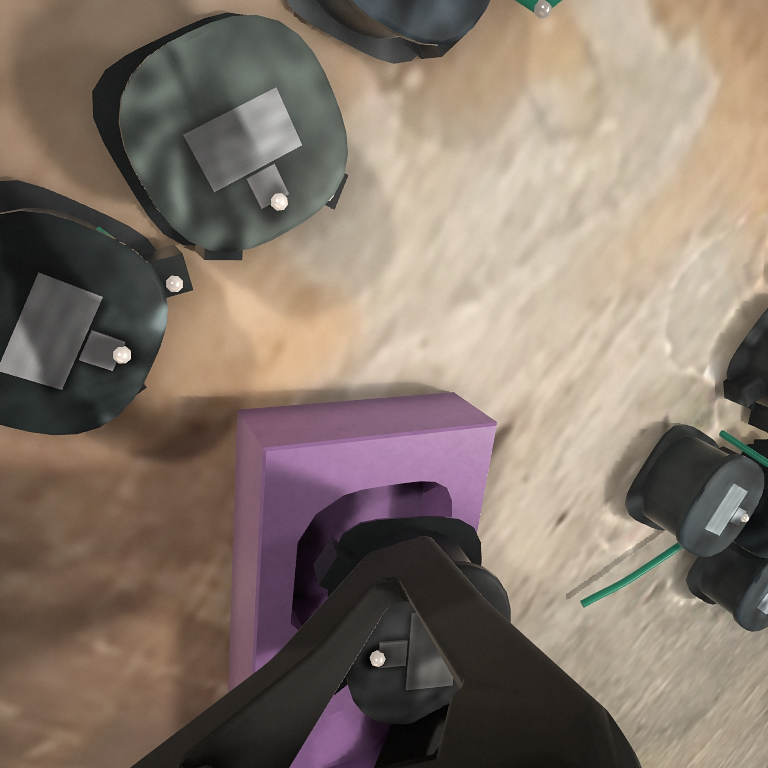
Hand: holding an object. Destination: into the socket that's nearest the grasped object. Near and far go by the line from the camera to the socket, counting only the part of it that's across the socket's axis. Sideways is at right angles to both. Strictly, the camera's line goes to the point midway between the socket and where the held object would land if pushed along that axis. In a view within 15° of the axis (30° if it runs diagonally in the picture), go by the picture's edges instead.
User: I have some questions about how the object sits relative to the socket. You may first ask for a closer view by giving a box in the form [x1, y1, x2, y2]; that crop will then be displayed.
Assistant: [280, 450, 550, 720]
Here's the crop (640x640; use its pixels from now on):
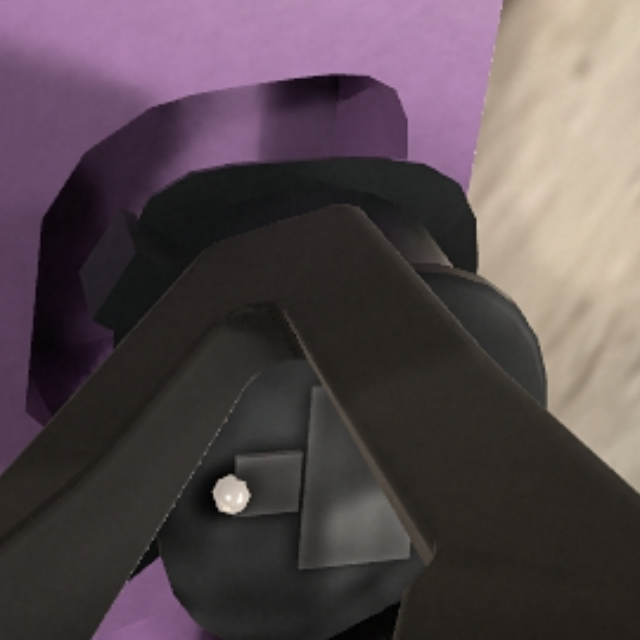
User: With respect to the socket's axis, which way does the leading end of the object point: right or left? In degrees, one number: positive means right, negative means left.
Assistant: 7
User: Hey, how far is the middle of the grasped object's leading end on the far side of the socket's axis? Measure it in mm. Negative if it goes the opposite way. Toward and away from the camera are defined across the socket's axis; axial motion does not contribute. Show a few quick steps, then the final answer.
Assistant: Leading end at (275, 335), socket at (226, 255)
Gap along the axis ≈ 7.9 mm
Pushed straight in, it lands at (238, 285)
Its miss has a component of 31.0 px away from the camera
Scale that way ≈ 7.49 px/mm
Offset = 31.0 / 7.49 = 4.1 mm
Final answer: 4.1
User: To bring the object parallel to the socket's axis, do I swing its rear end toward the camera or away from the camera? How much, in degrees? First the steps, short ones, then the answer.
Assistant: Leading end at (275, 335)
20 mm back along its center line: (336, 465)
If it were straight, that would be at (385, 483)
The difference has a component of 38.3 px toward the camera
At about 7.84 px/mm, that's 38.3 / 7.84 = 4.9 mm
Its rear end leans asin(4.9 / 20) = 14° that way, so its leading end points away from the camera
Final answer: away, 14°
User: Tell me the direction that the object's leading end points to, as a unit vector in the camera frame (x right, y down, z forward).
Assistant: [-0.23, -0.23, 0.95]
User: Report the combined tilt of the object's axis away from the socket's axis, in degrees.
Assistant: 16°
